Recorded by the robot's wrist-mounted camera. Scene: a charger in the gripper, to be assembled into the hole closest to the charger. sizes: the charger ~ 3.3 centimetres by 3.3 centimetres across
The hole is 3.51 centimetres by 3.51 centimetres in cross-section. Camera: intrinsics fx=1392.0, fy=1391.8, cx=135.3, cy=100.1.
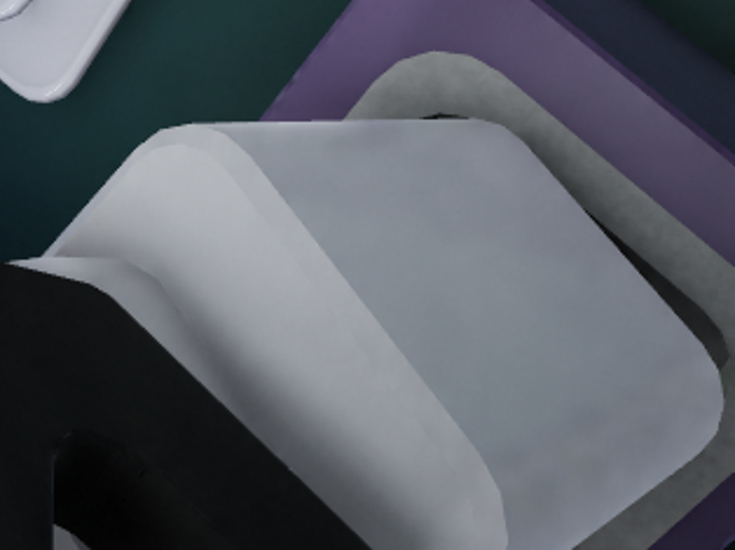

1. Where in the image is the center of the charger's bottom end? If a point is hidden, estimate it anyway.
(471, 361)

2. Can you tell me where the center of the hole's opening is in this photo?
(464, 356)

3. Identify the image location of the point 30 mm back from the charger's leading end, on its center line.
(290, 425)

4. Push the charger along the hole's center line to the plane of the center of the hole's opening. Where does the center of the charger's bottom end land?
(485, 343)

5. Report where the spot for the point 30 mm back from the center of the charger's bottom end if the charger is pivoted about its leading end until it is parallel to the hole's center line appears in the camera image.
(363, 500)

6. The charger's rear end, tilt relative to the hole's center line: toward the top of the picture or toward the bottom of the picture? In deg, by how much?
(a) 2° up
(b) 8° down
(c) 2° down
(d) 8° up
d

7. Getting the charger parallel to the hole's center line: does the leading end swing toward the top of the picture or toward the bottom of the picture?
up

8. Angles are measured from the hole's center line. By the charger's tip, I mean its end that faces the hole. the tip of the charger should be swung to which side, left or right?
left

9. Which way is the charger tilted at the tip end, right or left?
Right

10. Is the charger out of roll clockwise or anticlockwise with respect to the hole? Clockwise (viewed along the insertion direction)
clockwise

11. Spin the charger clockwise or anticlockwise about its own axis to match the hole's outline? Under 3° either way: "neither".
anticlockwise

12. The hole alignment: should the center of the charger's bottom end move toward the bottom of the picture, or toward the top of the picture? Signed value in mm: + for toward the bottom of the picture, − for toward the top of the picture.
1.5

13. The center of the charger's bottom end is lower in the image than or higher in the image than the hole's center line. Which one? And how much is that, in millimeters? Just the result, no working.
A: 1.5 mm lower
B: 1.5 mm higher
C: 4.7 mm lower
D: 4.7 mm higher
B
